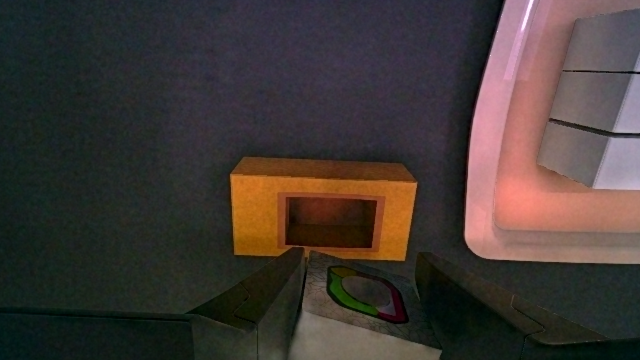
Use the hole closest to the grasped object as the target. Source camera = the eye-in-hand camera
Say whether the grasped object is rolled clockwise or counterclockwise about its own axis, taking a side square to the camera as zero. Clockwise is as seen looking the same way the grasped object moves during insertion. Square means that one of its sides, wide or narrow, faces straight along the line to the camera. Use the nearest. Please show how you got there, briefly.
Across its leading end, its midline runs from (302, 275) to (399, 303)
Square to the camera, that would run from (300, 294) to (401, 283)
So it's rolled about 24° clockwise
Answer: Clockwise
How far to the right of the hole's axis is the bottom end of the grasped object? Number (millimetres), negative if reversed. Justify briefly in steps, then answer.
Leading end at (350, 289), hole at (330, 223)
Gap along the axis ≈ 33.6 mm
Pushed straight in, it lands at (343, 241)
Its miss has a component of 11.3 px right
Scale that way ≈ 2.15 px/mm
Offset = 11.3 / 2.15 = 5.3 mm
Answer: 5.3
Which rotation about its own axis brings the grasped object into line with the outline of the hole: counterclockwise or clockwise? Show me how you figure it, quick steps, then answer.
Across its leading end, its midline runs from (302, 275) to (399, 303)
Matched to the hole, that would run from (300, 285) to (401, 292)
So it's rolled about 14° clockwise
Answer: Counterclockwise
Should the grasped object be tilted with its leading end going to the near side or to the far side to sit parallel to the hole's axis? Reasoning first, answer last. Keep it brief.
Leading end at (350, 289)
30 mm back along its center line: (357, 345)
If it were straight, that would be at (361, 359)
The difference has a component of 12.7 px to the near side
At about 2.68 px/mm, that's 12.7 / 2.68 = 4.7 mm
Its back end leans asin(4.7 / 30) = 9° that way, so its leading end points to the far side
Answer: Near side
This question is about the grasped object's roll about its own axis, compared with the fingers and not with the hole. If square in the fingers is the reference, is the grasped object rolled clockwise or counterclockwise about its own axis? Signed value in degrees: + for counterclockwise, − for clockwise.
-15
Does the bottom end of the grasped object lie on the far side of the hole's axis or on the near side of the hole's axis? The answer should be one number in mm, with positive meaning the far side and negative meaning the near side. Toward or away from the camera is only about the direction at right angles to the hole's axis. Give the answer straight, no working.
10.5
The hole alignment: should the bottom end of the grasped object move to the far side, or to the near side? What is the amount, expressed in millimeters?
Near side, 10.5 mm
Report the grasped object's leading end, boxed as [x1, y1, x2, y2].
[294, 249, 408, 327]
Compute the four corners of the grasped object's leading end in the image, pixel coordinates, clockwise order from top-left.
(310, 249), (408, 277), (389, 327), (294, 300)
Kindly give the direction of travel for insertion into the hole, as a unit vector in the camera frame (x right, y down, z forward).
[-0.01, -0.34, 0.94]
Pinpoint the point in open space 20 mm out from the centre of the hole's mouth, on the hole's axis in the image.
(332, 246)
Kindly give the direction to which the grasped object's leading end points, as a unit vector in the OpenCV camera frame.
[0.03, -0.19, 0.98]
